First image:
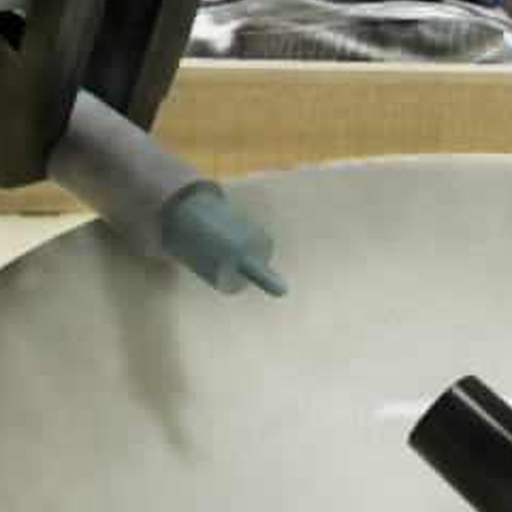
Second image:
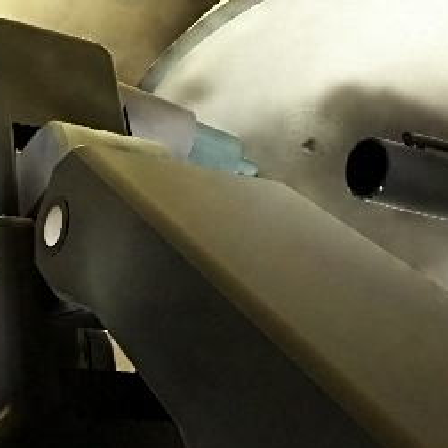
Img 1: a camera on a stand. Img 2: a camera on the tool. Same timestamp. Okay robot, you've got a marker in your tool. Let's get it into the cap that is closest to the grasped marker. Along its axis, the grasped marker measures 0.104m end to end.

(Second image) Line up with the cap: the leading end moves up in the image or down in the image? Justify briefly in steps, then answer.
Leading end at (256, 170), cap at (366, 167)
Gap along the axis ≈ 23.3 mm
Pushed straight in, it lands at (351, 192)
Its miss has a component of 27.8 px down in the image
Scale that way ≈ 5.23 px/mm
Offset = 27.8 / 5.23 = 5.3 mm
Answer: Up
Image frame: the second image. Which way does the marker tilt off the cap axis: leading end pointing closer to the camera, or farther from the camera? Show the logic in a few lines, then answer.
If it were straight, the marker would be seen about 54° from end-on
It's seen about 60° from end-on
Its tail end leans 60 - 54 = 6° farther from the camera, so its leading end points closer to the camera
Answer: Closer
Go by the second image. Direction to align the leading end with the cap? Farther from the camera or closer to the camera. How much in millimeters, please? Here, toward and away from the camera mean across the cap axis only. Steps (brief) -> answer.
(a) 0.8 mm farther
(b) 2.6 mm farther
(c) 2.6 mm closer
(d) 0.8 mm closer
The second image: leading end at (256, 170), cap at (366, 167)
The first image: leading end at (285, 293), cap at (440, 408)
Let g be the gap along the axis, d the offset away from the second image's camera, and s the offset downward in the second image
s ≈ 5.3 mm
In the second image it looks 18.7 mm out along the axis: 0.73 g + 0.68 d - 0.01 s = 18.7
In the first image it looks 2.3 mm across the axis (down is positive): 1.0 d - 0.05 s = 2.3
Solving: g = 23.3 mm, d = 2.6 mm
Answer: c
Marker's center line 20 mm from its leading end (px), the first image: (166, 207)
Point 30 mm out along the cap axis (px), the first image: (273, 256)
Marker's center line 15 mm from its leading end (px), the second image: (185, 145)
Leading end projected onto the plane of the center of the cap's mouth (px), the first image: (421, 416)
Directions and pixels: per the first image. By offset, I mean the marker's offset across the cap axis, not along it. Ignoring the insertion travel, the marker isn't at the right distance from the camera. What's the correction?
Move it farther from the camera.
